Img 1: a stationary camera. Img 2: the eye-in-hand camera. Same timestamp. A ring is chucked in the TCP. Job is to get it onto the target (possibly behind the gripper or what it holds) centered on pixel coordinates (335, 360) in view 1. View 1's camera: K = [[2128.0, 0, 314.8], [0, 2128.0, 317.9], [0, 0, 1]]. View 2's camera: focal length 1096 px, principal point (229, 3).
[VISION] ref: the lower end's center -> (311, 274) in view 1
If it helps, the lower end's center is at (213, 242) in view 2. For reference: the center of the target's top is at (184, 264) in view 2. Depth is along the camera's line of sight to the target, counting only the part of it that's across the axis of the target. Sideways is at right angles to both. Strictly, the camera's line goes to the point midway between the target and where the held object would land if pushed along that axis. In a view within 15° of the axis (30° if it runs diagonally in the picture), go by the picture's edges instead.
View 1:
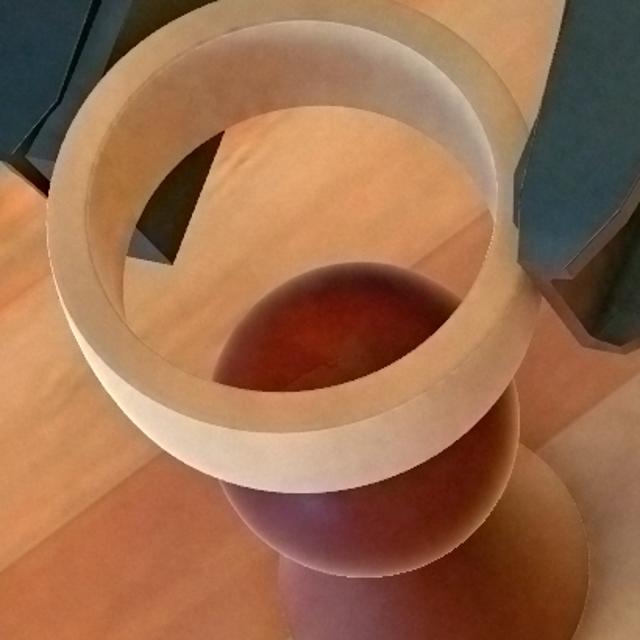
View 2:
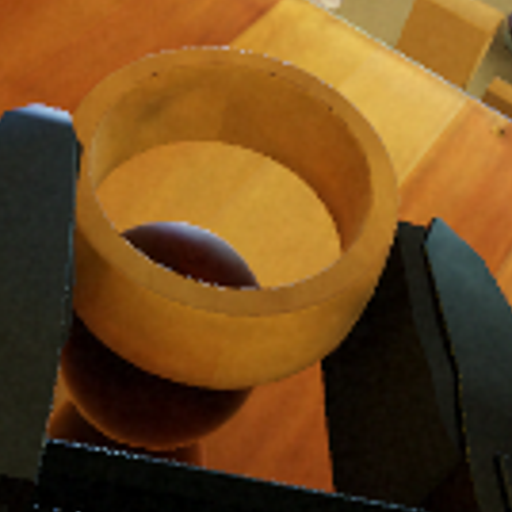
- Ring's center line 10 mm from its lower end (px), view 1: (298, 226)
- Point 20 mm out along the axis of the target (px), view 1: (295, 275)
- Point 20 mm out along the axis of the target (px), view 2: (215, 167)
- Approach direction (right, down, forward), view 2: [-0.22, 0.75, 0.62]
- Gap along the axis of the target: 10.2 mm
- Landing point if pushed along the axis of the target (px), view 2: (197, 289)
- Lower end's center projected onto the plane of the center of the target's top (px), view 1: (330, 318)

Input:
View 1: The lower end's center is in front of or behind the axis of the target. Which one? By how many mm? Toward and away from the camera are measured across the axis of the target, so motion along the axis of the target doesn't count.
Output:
4.1 mm behind

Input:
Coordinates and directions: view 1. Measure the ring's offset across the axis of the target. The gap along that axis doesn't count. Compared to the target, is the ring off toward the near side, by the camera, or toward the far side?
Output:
Toward the far side, 4.1 mm.

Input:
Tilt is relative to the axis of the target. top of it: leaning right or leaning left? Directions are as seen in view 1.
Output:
right

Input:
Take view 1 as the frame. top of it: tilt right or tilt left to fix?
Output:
left
